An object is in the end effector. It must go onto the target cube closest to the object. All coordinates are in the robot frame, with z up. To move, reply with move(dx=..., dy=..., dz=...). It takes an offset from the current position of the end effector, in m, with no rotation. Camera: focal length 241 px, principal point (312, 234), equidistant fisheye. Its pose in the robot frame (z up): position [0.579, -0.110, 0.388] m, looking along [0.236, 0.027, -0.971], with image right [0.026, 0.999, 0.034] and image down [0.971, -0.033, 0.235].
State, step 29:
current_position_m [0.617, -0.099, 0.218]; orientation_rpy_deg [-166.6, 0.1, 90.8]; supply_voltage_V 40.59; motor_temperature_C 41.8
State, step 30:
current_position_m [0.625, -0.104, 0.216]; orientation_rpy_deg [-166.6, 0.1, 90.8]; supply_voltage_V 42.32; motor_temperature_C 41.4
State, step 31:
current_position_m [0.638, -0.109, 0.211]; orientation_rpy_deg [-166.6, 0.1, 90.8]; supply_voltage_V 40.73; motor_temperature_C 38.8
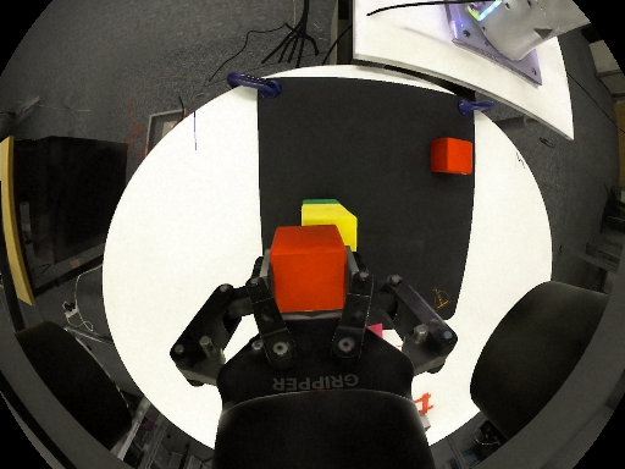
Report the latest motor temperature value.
38.8 C

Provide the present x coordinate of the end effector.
0.638

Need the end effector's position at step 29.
[0.617, -0.099, 0.218]

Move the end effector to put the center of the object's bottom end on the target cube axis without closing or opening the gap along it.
move(dx=-0.003, dy=0.020, dz=0.000)
